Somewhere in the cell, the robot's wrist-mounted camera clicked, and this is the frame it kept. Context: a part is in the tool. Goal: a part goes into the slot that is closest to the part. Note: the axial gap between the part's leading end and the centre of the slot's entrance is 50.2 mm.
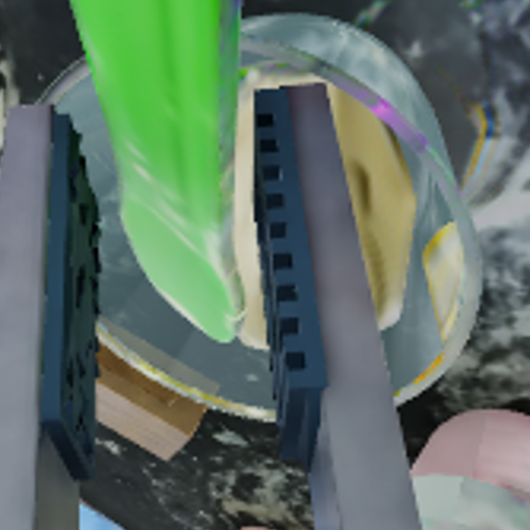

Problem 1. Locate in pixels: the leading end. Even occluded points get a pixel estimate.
[189, 311]
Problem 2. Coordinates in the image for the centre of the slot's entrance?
[127, 364]
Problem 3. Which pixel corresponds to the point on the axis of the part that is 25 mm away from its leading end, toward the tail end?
[184, 280]
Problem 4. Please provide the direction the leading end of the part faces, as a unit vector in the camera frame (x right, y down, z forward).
[0.03, 0.27, 0.96]
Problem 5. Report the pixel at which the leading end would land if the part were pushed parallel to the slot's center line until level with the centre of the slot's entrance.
[165, 361]
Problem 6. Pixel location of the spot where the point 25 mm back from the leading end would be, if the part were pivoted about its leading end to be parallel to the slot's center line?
[206, 276]
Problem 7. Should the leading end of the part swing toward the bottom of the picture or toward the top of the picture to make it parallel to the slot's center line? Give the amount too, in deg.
down, 2 deg
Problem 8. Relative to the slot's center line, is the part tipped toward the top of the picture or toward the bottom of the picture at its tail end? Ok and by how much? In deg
down, 2 deg
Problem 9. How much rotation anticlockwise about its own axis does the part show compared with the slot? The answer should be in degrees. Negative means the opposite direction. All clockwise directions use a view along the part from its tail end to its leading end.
-12
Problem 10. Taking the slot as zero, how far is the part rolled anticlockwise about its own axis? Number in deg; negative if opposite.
-12
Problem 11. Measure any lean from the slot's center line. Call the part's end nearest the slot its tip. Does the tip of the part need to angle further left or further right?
Further left
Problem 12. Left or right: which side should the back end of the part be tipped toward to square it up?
Right
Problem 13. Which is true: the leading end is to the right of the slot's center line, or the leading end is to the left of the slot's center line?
right
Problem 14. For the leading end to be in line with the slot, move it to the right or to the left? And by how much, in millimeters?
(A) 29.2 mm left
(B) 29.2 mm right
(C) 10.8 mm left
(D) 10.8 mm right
C
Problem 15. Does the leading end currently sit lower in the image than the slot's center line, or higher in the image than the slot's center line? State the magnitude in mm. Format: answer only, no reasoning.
higher, 1.3 mm
